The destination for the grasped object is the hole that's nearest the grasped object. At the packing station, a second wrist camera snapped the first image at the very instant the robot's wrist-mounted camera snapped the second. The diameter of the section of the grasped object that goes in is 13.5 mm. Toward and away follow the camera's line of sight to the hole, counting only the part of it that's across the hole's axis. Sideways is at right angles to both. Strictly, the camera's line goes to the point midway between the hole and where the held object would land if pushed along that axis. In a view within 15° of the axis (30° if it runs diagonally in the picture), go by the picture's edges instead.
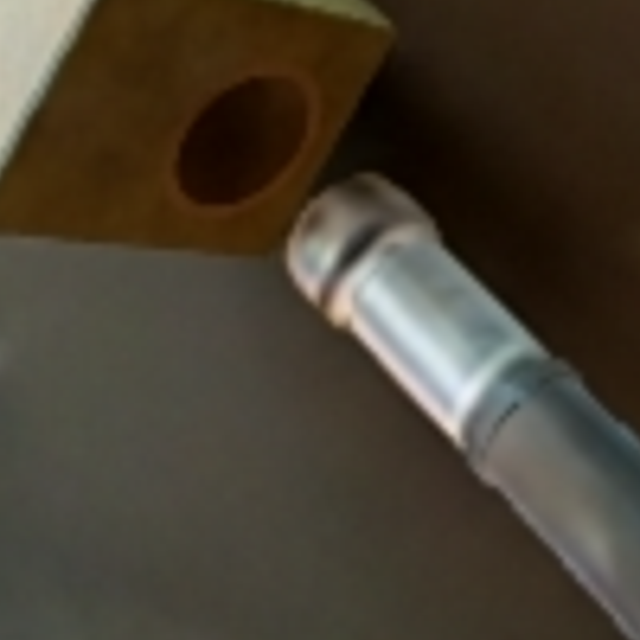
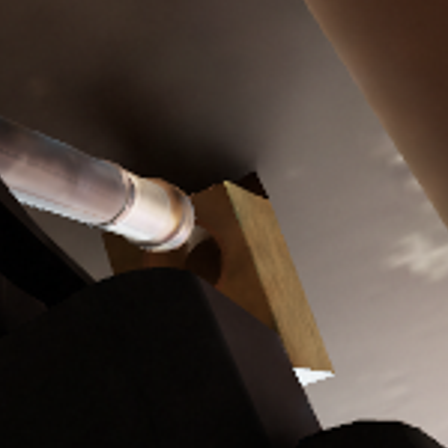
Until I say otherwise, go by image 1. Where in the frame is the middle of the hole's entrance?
(244, 141)
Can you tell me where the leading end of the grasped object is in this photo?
(335, 222)
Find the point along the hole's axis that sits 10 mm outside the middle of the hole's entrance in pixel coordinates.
(298, 197)
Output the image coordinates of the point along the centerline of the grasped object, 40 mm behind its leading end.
(597, 495)
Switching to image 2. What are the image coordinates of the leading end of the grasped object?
(165, 219)
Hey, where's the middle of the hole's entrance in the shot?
(185, 262)
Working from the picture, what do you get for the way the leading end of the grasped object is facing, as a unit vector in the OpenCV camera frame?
[0.50, 0.26, 0.83]
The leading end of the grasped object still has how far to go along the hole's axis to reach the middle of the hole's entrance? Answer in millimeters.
9.9 mm
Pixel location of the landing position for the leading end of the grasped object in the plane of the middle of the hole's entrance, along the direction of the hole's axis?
(184, 225)
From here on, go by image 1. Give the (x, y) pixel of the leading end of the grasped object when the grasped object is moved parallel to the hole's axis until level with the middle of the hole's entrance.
(283, 168)
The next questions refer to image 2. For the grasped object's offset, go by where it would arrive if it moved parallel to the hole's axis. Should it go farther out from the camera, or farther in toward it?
Farther in toward the camera, 2.5 mm.
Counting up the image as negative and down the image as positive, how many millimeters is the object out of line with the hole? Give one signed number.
-7.1 mm
